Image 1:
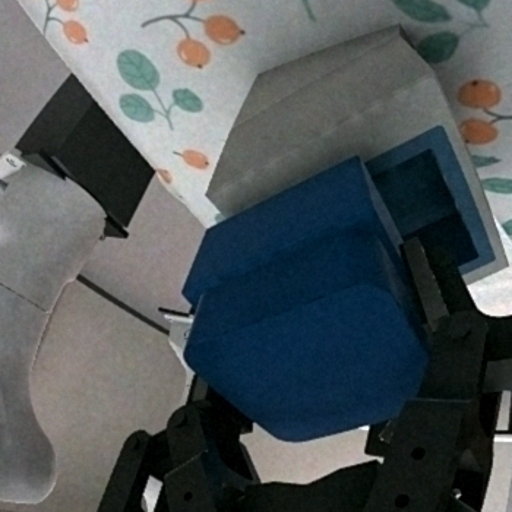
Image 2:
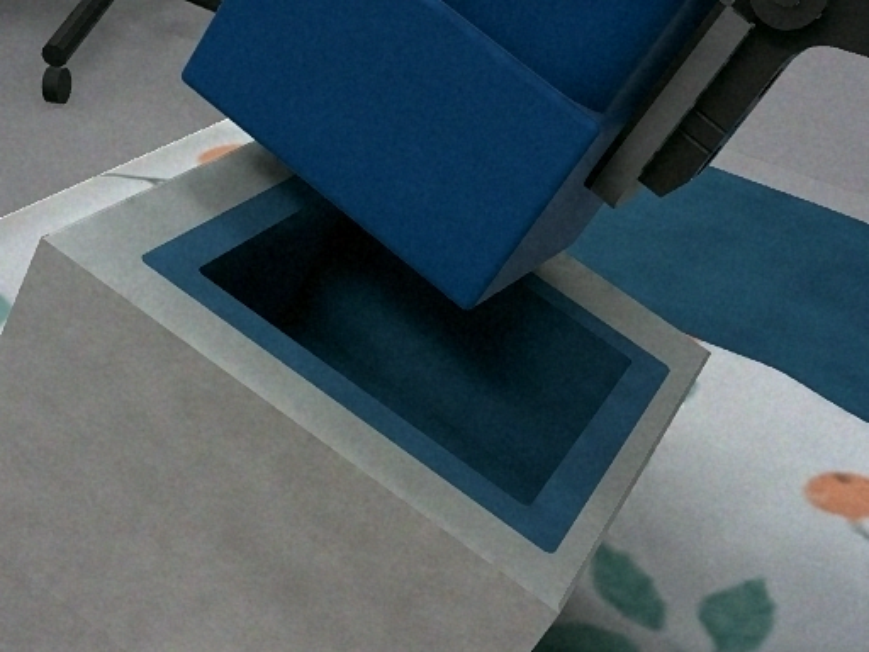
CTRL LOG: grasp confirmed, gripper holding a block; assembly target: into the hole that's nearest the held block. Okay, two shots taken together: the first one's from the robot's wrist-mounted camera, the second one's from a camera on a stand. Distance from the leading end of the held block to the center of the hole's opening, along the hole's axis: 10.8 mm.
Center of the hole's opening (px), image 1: (389, 241)
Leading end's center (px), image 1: (318, 256)
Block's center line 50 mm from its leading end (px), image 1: (321, 359)
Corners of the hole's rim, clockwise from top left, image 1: (280, 221), (431, 147), (479, 257), (355, 309)
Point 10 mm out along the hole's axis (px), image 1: (392, 258)
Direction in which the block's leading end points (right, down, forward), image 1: [0.00, -0.46, 0.89]
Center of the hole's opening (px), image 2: (435, 319)
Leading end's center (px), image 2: (391, 170)
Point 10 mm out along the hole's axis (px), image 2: (461, 275)
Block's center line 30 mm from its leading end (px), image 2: (481, 35)
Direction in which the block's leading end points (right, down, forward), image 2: [-0.54, 0.75, 0.39]
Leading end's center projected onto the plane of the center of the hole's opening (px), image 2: (365, 217)
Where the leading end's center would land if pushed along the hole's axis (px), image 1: (318, 238)
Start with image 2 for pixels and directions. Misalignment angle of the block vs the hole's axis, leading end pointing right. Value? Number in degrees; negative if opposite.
-4
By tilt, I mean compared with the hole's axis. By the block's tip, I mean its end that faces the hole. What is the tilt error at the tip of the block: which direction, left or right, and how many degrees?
Left, 4°
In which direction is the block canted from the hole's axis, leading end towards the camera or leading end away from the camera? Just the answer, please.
Towards
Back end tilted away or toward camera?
away
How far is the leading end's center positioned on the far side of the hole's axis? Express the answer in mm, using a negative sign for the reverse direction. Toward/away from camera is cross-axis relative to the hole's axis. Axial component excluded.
21
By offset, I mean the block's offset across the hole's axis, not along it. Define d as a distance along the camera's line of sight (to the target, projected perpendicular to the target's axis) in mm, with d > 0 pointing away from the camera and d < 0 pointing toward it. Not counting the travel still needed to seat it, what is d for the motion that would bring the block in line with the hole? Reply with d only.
-21
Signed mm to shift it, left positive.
-20 mm
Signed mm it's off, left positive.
20 mm
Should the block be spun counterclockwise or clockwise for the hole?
Counterclockwise
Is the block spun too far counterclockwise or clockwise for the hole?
Clockwise
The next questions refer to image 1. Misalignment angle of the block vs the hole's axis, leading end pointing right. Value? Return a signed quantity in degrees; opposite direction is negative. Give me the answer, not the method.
-1
